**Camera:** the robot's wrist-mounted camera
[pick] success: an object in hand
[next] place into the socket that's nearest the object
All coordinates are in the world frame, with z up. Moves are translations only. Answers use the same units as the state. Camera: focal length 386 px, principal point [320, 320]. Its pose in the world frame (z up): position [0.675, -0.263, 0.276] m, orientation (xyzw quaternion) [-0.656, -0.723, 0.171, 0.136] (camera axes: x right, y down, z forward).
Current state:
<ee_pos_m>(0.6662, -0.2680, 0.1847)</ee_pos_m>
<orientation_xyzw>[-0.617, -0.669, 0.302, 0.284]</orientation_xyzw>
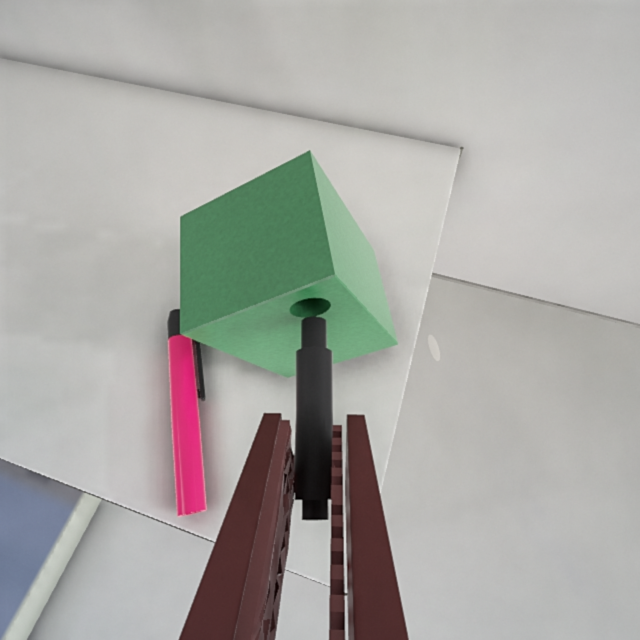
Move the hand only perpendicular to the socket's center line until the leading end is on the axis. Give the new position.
(0.6663, -0.2684, 0.1870)
